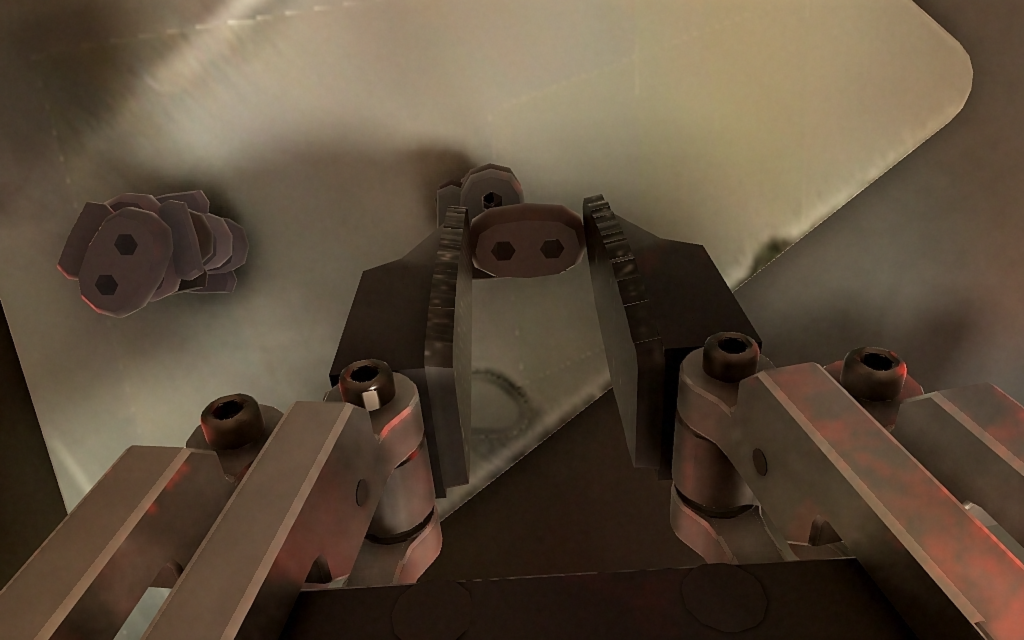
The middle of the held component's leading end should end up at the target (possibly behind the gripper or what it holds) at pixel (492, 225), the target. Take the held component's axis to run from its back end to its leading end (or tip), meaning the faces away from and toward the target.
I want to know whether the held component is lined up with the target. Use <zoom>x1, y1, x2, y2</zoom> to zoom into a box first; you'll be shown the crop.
<zoom>420, 110, 650, 340</zoom>
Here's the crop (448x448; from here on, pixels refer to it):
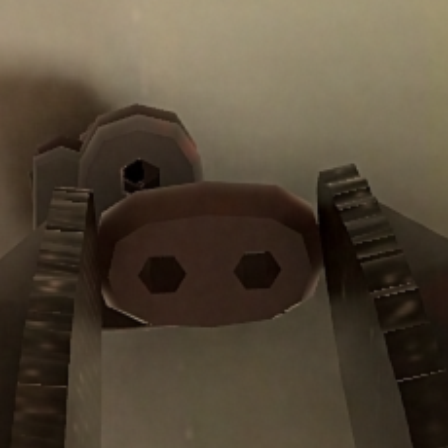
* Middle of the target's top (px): [142, 224]
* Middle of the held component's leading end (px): [206, 237]
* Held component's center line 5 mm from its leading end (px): [208, 261]
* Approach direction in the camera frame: [0.00, -0.19, 0.98]
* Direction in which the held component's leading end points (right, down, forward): [-0.02, -0.56, 0.83]
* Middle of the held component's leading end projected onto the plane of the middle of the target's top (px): [205, 233]
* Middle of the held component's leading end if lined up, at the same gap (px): [140, 228]

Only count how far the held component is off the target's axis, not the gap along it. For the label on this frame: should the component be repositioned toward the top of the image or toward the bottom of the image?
Top

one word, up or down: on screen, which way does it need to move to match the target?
up

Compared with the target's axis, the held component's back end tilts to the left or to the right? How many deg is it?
1 deg right

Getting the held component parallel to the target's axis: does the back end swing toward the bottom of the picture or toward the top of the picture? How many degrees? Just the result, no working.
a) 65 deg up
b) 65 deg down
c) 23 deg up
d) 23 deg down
c

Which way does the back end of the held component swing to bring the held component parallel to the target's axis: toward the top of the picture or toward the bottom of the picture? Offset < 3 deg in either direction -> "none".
Up
